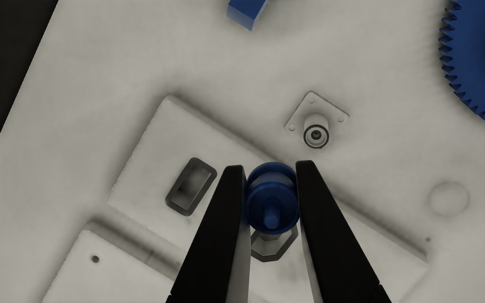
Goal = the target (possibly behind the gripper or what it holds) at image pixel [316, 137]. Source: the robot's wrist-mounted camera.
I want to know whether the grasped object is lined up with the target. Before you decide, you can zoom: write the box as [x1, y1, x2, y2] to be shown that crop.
[170, 100, 370, 300]
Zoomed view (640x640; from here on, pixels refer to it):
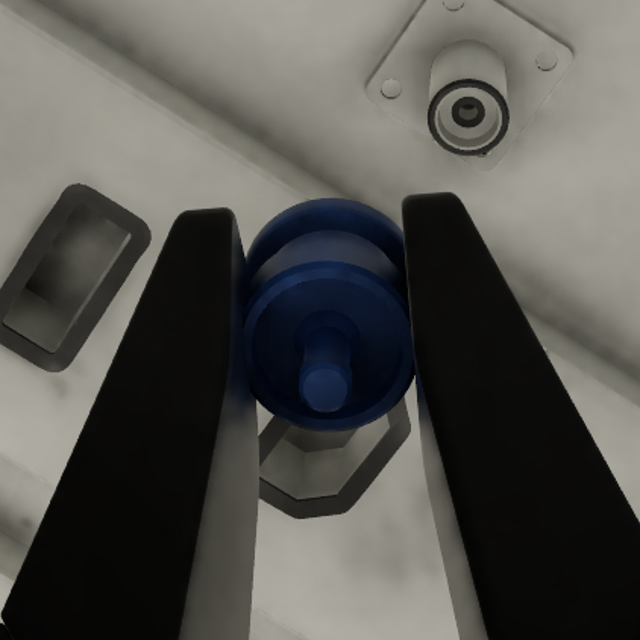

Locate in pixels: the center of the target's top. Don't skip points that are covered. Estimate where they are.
(468, 119)

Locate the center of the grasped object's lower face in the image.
(331, 280)

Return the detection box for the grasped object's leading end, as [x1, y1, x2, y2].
[242, 196, 420, 362]

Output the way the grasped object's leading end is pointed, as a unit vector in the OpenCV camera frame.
[0.07, -0.26, 0.96]

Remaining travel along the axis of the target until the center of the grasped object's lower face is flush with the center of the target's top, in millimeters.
40.5 mm

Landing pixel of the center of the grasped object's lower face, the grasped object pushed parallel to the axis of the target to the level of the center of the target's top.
(361, 120)

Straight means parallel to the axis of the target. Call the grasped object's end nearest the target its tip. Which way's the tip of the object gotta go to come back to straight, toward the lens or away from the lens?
Toward

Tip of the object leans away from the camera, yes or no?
Yes

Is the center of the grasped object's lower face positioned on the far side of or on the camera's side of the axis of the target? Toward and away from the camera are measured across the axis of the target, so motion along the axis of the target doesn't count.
far side

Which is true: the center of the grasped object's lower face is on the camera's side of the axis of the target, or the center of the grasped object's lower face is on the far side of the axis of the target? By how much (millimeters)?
1.1 mm to the far side

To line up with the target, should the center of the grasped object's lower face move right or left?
right

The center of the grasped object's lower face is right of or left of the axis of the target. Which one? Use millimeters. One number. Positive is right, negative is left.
-11.0

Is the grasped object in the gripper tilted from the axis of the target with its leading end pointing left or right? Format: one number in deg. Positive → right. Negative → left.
-3

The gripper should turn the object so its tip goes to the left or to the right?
So the tip goes to the right.
